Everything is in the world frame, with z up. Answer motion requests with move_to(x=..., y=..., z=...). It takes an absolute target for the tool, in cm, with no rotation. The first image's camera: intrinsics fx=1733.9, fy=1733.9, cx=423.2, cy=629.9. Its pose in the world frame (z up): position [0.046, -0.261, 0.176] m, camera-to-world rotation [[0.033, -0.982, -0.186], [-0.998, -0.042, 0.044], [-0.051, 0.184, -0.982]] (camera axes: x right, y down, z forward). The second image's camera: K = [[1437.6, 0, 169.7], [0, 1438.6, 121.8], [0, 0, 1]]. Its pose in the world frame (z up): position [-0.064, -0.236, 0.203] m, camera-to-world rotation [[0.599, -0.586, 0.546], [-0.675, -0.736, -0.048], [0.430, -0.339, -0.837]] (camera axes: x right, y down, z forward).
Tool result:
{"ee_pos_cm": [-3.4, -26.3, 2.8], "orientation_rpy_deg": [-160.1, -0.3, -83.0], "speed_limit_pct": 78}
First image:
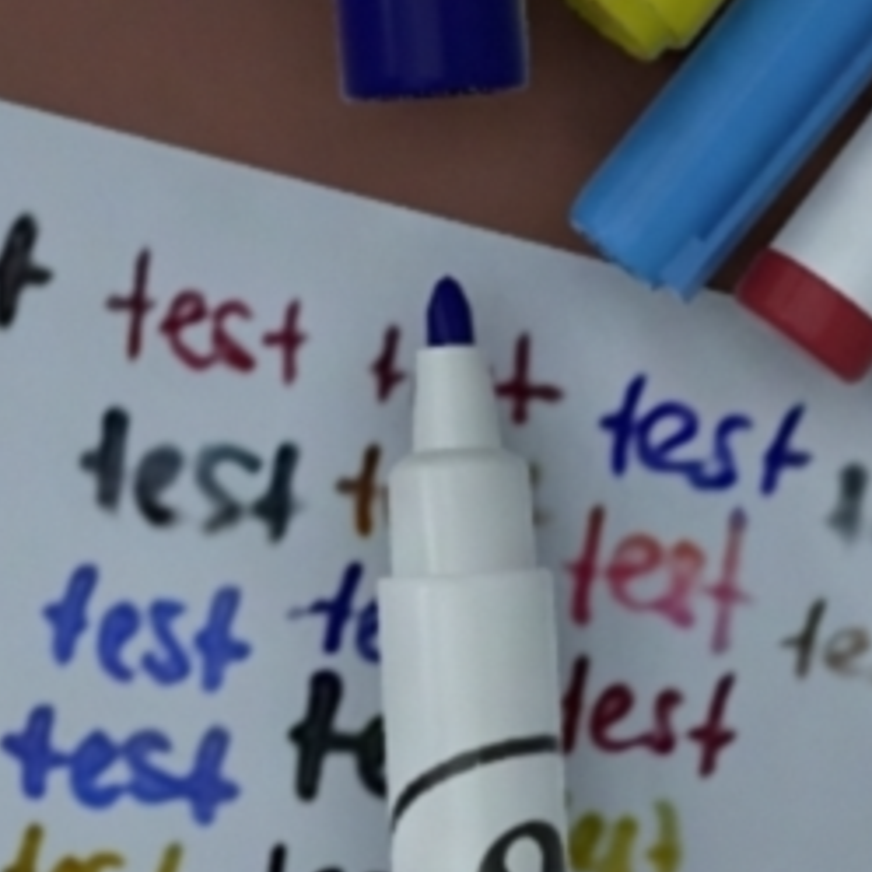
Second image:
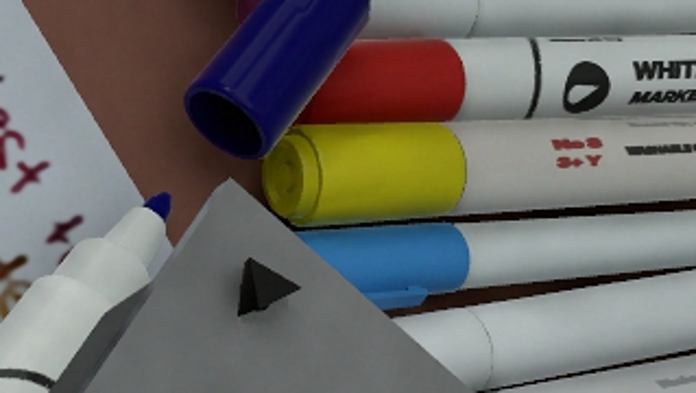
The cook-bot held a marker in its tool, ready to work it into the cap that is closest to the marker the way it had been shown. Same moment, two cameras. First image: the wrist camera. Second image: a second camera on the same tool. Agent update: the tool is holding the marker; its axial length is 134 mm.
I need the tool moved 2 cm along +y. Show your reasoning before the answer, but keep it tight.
Now at [-3.4, -26.3, 2.8]
Move by [0.0, 2.0, 0.0]
x: -3.4 + 0.0 = -3.4
y: -26.3 + 2.0 = -24.3
z: 2.8 + 0.0 = 2.8
Final answer: move_to(x=-3.4, y=-24.3, z=2.8)
